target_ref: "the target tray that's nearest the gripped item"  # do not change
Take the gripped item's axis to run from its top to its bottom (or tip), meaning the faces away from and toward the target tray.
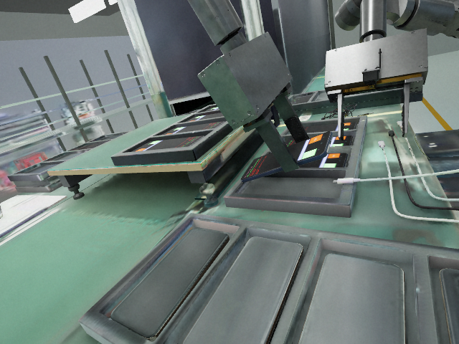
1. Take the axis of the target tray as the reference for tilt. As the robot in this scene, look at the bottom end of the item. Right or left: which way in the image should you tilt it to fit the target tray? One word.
left

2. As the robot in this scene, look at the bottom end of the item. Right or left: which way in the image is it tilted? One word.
right

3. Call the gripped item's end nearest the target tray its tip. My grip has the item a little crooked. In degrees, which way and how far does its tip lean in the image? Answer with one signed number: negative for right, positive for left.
-20°
